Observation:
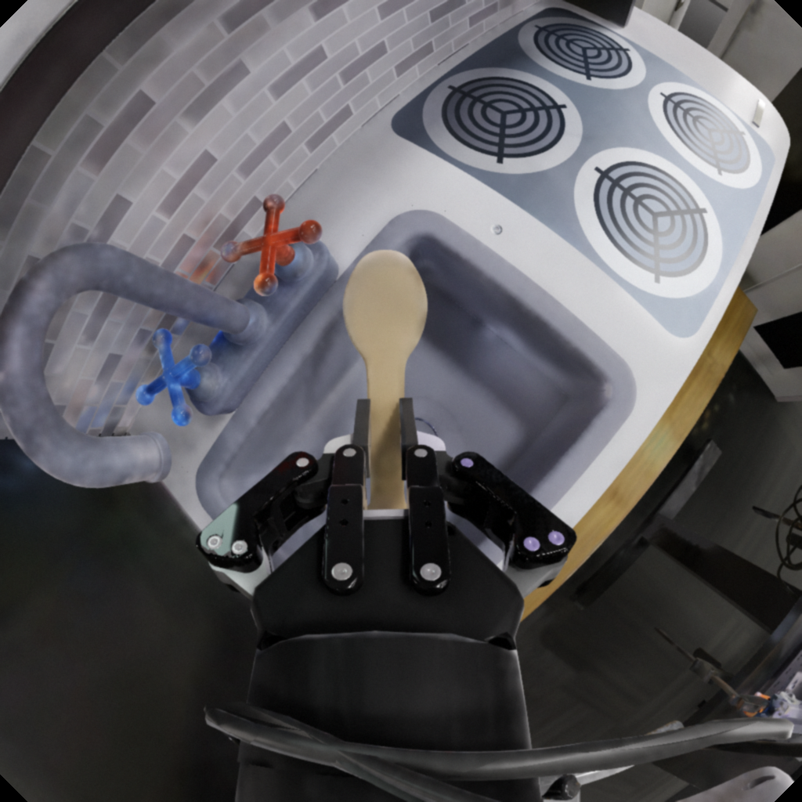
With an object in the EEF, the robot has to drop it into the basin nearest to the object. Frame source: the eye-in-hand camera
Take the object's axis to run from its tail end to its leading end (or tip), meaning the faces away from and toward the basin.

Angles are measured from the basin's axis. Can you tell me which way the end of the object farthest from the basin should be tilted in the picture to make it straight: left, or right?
Left
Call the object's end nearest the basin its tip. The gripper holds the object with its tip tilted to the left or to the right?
The tip is tilted to the left.
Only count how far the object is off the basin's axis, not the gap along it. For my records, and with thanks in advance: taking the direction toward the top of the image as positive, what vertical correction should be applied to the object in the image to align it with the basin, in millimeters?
-25.1 mm
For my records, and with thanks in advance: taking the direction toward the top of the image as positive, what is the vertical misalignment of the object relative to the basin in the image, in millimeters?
+25.1 mm
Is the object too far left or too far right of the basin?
right
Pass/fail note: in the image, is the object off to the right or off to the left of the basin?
Off to the right
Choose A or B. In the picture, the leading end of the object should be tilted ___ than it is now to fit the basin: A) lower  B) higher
A
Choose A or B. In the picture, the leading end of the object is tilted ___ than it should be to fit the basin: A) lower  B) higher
B
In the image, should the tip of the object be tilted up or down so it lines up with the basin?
down
